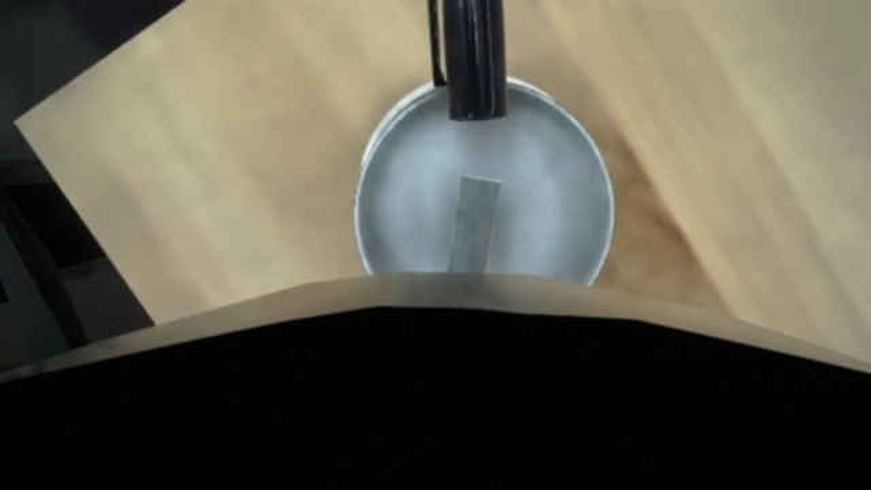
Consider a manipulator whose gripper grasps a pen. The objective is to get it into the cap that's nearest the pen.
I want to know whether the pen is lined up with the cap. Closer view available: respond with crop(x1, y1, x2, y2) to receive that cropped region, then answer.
crop(390, 90, 590, 290)
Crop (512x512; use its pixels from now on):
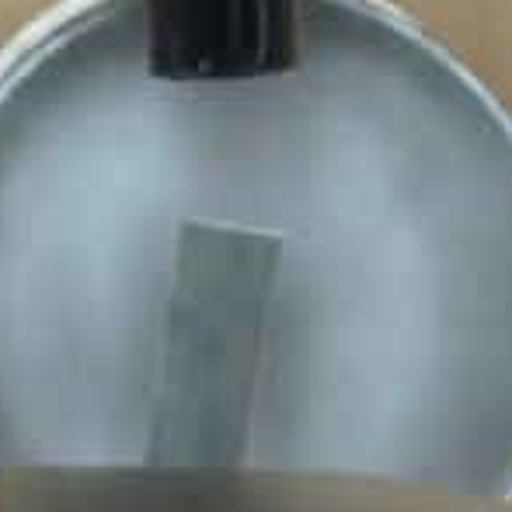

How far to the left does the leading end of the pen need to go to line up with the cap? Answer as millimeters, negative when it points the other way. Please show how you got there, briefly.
Leading end at (232, 227), cap at (225, 75)
Gap along the axis ≈ 12.9 mm
Pushed straight in, it lands at (224, 75)
Its miss has a component of 0.3 px to the left
Scale that way ≈ 11.81 px/mm
Offset = 0.3 / 11.81 = 0.0 mm
Answer: 0.0

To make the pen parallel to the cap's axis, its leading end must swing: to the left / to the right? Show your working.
Leading end at (232, 227)
10 mm back along its center line: (214, 341)
If it were straight, that would be at (238, 342)
The difference has a component of 23.7 px to the left
At about 11.56 px/mm, that's 23.7 / 11.56 = 2.1 mm
Its tail end leans asin(2.1 / 10) = 12° that way, so its leading end points to the right
Answer: Left
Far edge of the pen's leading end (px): (232, 224)
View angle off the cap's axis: 88°
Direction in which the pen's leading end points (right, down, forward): [0.15, -0.98, -0.16]
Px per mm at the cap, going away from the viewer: 0.4
